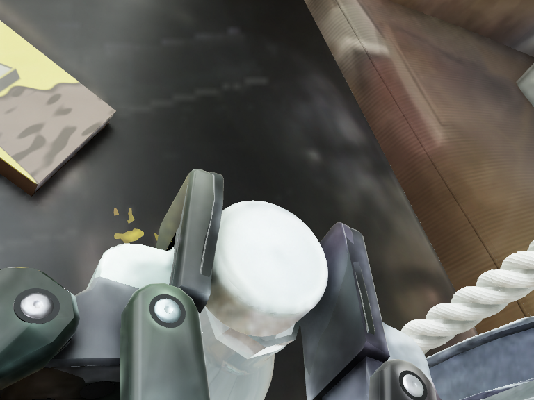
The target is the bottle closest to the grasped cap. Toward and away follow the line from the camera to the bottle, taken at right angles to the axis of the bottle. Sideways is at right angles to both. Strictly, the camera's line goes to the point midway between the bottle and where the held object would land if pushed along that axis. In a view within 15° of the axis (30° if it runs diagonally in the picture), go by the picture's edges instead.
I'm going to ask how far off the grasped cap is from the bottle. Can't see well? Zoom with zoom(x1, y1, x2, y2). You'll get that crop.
zoom(90, 160, 330, 400)
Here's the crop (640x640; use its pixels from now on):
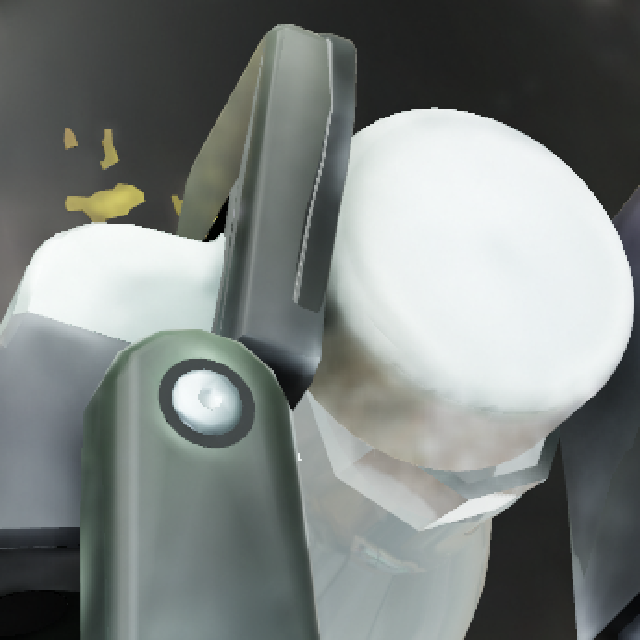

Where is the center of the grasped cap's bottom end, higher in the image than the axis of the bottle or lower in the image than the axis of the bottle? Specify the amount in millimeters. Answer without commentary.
Higher, 6.0 mm

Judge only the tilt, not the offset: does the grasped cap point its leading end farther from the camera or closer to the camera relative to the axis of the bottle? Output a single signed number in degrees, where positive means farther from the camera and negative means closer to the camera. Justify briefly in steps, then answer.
If it were straight, the grasped cap would be seen about 42° from end-on
It's seen about 38° from end-on
Its rear end leans 42 - 38 = 4° closer to the camera, so its leading end points farther from the camera
Answer: 4

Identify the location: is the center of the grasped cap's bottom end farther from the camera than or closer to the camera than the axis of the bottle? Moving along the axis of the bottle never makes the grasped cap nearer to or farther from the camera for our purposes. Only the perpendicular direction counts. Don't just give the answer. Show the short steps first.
Leading end at (428, 313), bottle at (463, 370)
Gap along the axis ≈ 3.8 mm
Pushed straight on, it lands at (405, 331)
Its miss has a component of 23.7 px closer to the camera
Scale that way ≈ 8.27 px/mm
Offset = 23.7 / 8.27 = 2.9 mm
Answer: Closer

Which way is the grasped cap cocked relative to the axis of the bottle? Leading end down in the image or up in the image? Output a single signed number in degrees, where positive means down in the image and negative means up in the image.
6
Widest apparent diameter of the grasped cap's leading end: 334 px
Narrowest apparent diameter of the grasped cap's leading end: 265 px
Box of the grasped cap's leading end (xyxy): [269, 173, 574, 472]
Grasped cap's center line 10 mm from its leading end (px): (476, 257)
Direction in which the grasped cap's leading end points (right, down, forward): [-0.43, 0.57, 0.70]
